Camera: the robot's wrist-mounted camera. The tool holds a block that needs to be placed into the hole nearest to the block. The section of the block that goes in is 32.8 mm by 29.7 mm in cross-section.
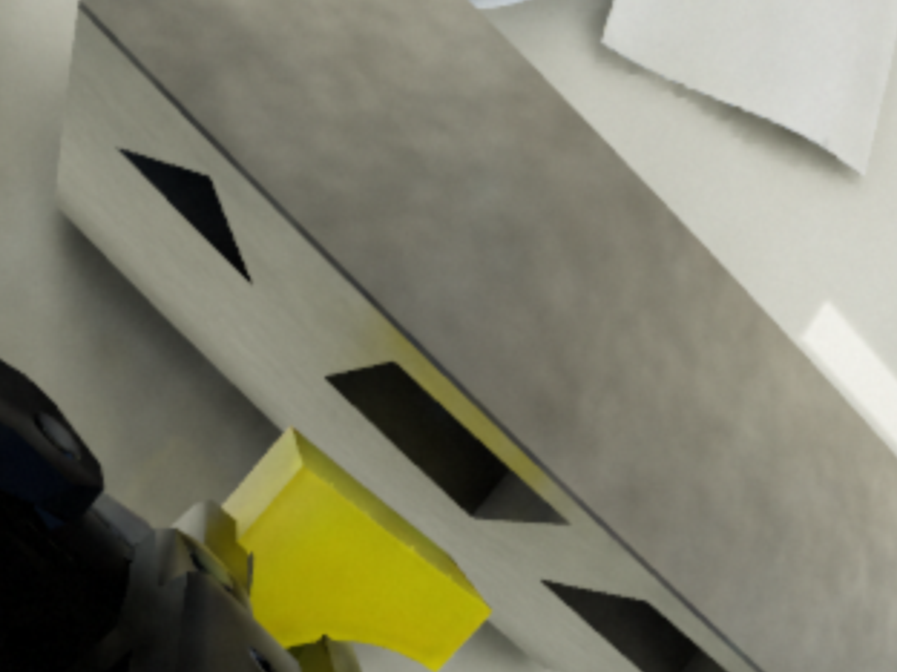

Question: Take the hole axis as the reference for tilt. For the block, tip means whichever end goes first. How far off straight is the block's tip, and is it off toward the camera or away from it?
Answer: 16°, toward the camera
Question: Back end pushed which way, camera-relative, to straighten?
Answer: Toward the camera.
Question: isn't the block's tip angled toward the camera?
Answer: yes
